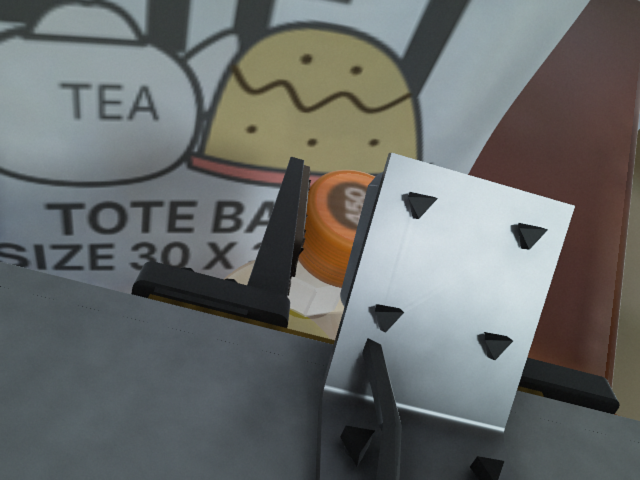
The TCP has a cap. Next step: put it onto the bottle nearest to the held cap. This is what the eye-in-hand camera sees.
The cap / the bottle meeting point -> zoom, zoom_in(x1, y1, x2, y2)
zoom_in(190, 120, 430, 360)
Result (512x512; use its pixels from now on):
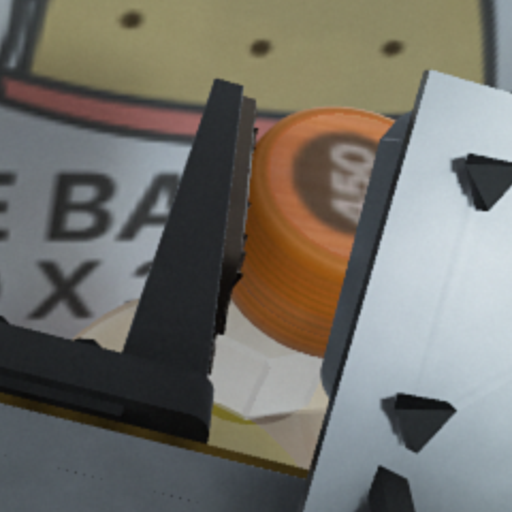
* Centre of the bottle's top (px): (271, 290)
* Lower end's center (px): (323, 268)
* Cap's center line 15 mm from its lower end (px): (354, 203)
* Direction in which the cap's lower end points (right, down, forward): [-0.25, 0.59, 0.77]
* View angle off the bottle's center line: 38 degrees
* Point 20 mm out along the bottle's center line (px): (308, 206)
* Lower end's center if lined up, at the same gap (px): (282, 265)
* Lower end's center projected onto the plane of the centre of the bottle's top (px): (311, 292)
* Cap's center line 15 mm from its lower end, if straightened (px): (354, 203)
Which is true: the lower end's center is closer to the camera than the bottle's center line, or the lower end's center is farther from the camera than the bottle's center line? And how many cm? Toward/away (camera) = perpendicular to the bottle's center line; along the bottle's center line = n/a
Farther, 0.27 cm
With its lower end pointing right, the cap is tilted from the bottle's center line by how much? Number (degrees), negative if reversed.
0
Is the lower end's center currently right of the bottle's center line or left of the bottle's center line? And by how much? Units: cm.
Right, 0.54 cm
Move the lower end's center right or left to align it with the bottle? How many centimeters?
Left, 0.54 cm
